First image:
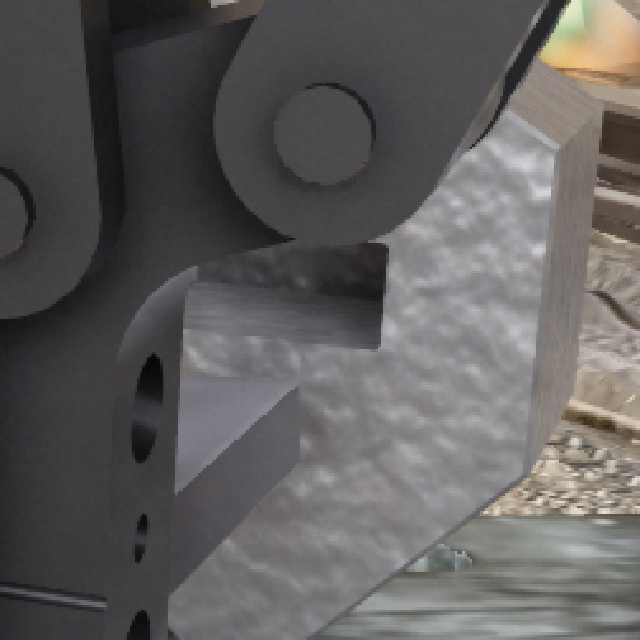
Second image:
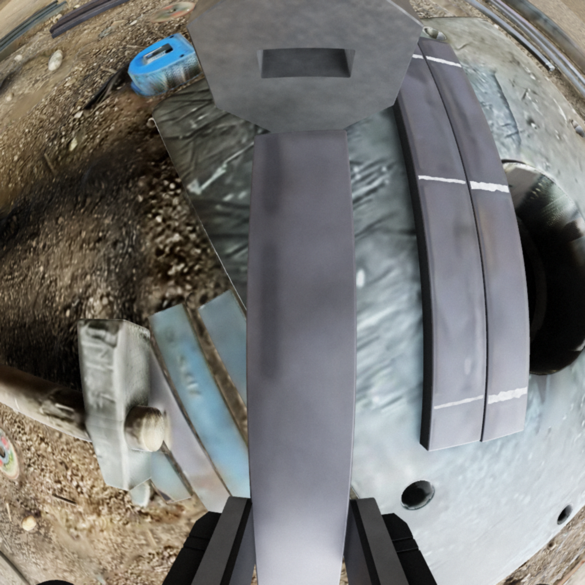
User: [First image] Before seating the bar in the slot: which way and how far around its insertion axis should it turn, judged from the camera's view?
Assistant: clockwise 6°
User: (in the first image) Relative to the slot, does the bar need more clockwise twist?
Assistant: Yes.
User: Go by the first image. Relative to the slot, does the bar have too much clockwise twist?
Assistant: No.
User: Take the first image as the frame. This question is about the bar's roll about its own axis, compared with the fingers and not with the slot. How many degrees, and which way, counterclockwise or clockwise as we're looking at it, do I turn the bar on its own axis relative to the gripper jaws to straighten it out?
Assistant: 6 degrees clockwise
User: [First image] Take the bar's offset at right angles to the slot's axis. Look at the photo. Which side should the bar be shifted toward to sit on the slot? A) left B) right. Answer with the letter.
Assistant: B
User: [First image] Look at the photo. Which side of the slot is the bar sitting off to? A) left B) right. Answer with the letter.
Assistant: A
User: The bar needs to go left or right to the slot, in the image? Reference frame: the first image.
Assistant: Right
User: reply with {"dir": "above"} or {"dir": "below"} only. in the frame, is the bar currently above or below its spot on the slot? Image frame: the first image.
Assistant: {"dir": "below"}
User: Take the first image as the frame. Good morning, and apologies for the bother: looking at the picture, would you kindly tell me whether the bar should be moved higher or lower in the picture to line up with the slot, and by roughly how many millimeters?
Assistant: Higher, by 9.9 mm
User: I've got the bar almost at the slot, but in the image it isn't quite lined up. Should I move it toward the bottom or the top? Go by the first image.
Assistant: top
